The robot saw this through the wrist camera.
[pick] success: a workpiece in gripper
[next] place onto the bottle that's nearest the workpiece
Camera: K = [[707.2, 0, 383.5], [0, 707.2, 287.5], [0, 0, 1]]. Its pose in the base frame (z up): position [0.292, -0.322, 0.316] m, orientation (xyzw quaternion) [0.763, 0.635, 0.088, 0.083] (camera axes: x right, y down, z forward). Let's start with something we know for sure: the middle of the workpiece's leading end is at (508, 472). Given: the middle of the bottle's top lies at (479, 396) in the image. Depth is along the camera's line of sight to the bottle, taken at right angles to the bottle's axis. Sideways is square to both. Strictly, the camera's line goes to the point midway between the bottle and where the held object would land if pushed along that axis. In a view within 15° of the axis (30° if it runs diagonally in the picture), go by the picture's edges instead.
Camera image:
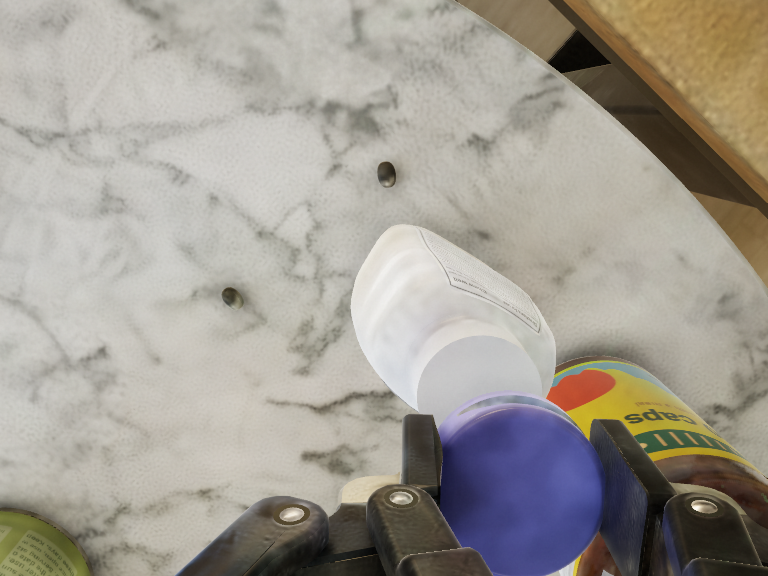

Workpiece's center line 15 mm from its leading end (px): (519, 498)
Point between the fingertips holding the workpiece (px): (507, 452)
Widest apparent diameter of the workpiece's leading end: 166 px
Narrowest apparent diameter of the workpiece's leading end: 161 px
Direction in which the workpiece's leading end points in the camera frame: [0.01, -0.12, 0.99]
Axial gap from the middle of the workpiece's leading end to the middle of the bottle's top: 31.1 mm
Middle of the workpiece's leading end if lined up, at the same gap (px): (501, 447)
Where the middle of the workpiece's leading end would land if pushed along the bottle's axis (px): (485, 417)
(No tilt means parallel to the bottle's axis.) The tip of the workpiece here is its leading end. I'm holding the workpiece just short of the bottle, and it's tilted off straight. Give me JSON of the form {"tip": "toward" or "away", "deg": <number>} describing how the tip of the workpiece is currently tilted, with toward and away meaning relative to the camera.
{"tip": "away", "deg": 7}
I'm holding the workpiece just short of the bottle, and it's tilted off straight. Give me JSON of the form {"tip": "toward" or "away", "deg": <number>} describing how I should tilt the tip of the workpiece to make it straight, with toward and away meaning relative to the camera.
{"tip": "toward", "deg": 7}
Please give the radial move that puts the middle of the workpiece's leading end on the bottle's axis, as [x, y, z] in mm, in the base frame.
[-6.5, -0.7, 0.0]
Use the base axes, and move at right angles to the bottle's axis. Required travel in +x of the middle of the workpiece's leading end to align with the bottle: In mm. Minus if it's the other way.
-6.5
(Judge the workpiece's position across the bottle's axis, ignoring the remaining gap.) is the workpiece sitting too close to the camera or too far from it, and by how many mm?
too far from the camera, 6.5 mm
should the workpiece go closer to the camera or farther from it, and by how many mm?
closer to the camera, 6.5 mm
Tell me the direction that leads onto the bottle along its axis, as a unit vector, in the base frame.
[0.00, 0.00, -1.00]
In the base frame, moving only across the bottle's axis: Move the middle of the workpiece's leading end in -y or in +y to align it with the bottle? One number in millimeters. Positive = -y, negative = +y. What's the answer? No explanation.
0.7
